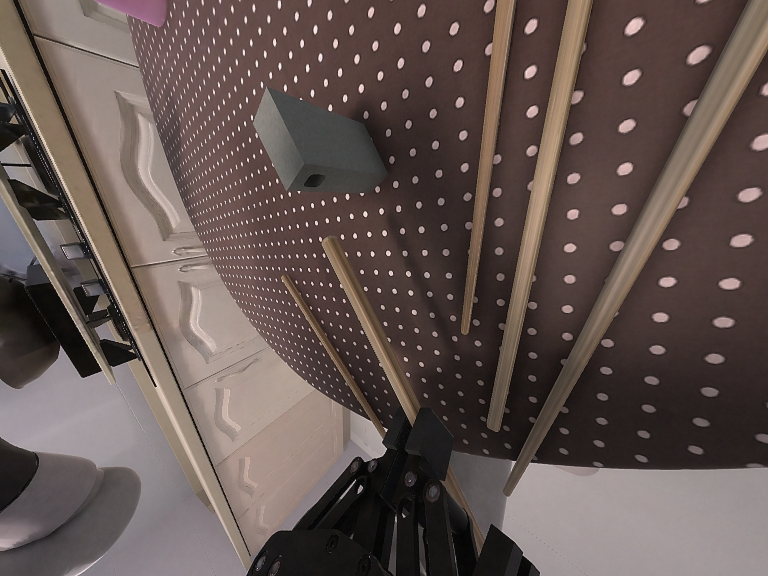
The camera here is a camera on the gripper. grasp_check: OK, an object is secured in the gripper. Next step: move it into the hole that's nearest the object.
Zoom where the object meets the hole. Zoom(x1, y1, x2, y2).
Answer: zoom(240, 130, 400, 290)
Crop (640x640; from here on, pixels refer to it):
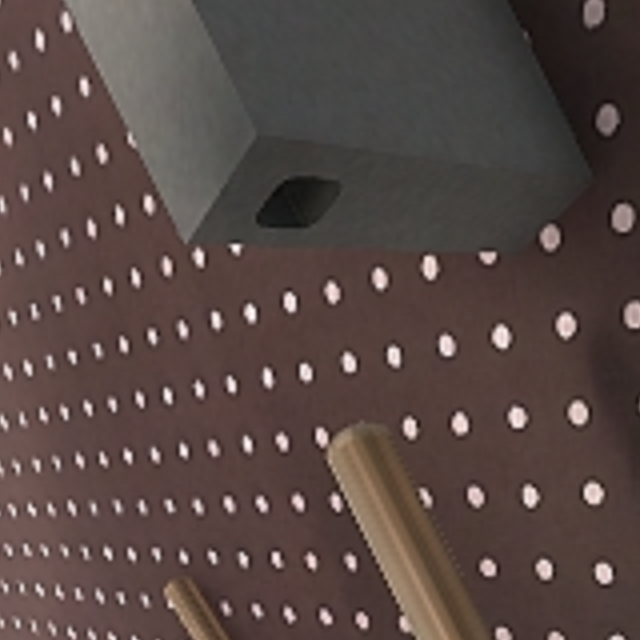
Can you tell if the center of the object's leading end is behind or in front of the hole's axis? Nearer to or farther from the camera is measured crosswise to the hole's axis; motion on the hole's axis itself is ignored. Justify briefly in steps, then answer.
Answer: Leading end at (351, 431), hole at (299, 203)
Gap along the axis ≈ 21.8 mm
Pushed straight in, it lands at (266, 257)
Its miss has a component of 35.9 px away from the viewer
Scale that way ≈ 4.89 px/mm
Offset = 35.9 / 4.89 = 7.3 mm
Answer: Behind
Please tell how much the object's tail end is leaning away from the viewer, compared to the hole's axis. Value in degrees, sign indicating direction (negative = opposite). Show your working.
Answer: If it were straight, the object would be seen about 73° from end-on
It's seen about 73° from end-on
Its tail end leans 73 - 73 = 0°
Answer: 0
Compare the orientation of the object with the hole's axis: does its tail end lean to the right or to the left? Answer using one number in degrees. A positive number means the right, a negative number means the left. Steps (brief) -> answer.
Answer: Leading end at (351, 431)
20 mm back along its center line: (430, 591)
If it were straight, that would be at (430, 591)
The difference has a component of 0.6 px to the right
At about 8.94 px/mm, that's 0.6 / 8.94 = 0.1 mm
Its tail end leans asin(0.1 / 20) = 0° that way
Answer: 0
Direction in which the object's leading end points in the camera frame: [-0.44, -0.90, 0.00]
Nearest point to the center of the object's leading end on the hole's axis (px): (391, 391)
